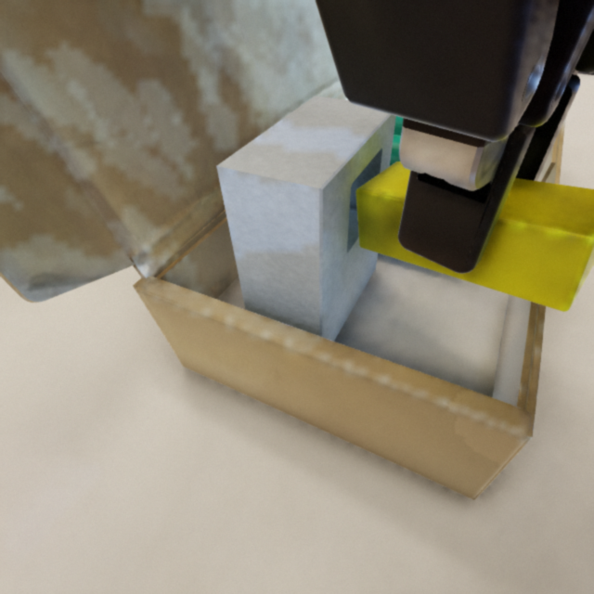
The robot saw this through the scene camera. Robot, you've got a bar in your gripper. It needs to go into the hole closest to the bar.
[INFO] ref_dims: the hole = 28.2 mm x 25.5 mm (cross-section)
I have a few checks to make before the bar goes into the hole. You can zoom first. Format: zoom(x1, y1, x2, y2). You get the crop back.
zoom(264, 60, 594, 390)
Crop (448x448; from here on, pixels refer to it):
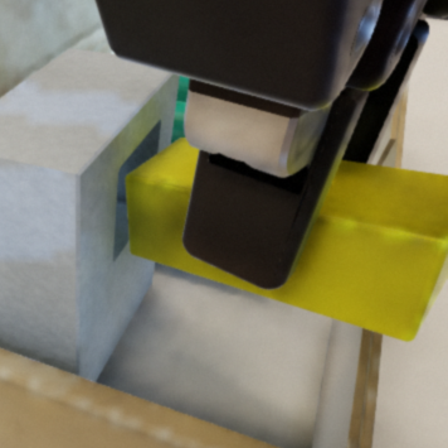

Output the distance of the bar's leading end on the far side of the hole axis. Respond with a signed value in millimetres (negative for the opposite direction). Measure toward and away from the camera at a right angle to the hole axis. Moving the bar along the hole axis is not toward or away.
0.1

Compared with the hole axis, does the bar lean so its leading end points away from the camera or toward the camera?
Away

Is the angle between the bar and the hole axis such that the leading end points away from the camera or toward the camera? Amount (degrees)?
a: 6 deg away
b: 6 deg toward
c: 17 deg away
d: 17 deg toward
c

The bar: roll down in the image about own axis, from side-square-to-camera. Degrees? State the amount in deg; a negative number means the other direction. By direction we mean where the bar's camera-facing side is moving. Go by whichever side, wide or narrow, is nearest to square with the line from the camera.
32

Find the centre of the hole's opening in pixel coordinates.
[137, 191]

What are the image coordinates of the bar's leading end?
[154, 195]

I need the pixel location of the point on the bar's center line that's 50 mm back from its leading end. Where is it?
[383, 248]

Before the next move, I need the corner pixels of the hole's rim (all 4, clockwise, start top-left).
[161, 117], [151, 207], [112, 264], [118, 169]

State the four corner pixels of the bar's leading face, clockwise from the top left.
[122, 175], [180, 135], [179, 212], [128, 255]

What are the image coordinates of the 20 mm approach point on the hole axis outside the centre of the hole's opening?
[218, 209]

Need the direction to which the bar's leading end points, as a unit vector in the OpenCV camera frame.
[-0.73, -0.34, 0.60]

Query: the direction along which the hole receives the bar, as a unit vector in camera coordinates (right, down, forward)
[-0.88, -0.30, 0.36]

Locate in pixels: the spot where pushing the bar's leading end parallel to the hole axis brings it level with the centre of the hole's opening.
[137, 191]

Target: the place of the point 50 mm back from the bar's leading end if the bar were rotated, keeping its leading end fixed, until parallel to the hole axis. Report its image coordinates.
[383, 246]

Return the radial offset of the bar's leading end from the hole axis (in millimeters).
0.3 mm
